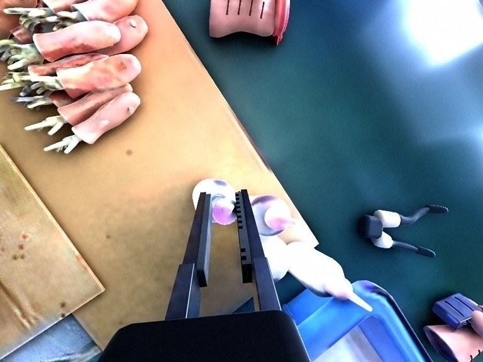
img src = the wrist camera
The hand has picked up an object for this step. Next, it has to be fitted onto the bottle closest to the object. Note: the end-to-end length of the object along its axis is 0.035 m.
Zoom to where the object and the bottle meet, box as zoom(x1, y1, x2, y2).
zoom(180, 180, 280, 280)
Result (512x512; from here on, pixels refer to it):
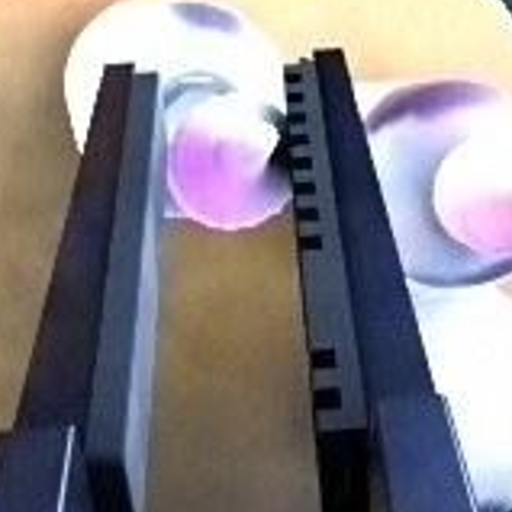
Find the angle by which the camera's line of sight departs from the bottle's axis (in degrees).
7°
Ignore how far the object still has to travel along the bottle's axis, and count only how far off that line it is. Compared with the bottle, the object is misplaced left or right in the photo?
Right
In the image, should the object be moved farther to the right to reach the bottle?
No
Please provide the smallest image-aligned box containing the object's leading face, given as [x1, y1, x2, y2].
[164, 101, 291, 230]
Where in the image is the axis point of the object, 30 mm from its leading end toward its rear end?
[254, 140]
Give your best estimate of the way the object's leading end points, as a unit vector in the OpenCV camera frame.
[-0.17, 0.23, 0.96]
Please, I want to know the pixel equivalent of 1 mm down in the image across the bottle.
7.4
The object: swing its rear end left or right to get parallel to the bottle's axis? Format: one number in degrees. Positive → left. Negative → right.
1
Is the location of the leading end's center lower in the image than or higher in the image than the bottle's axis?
lower
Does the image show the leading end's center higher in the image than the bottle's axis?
no
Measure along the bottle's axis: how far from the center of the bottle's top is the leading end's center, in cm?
Hard to tell from nearly end-on: probably 0.10 to 1.60 cm. A look from the side would help.
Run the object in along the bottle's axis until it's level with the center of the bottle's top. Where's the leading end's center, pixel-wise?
[225, 159]
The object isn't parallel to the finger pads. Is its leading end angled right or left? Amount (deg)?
left, 8°
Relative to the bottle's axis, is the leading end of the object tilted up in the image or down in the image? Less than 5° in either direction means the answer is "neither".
down
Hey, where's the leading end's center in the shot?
[228, 164]
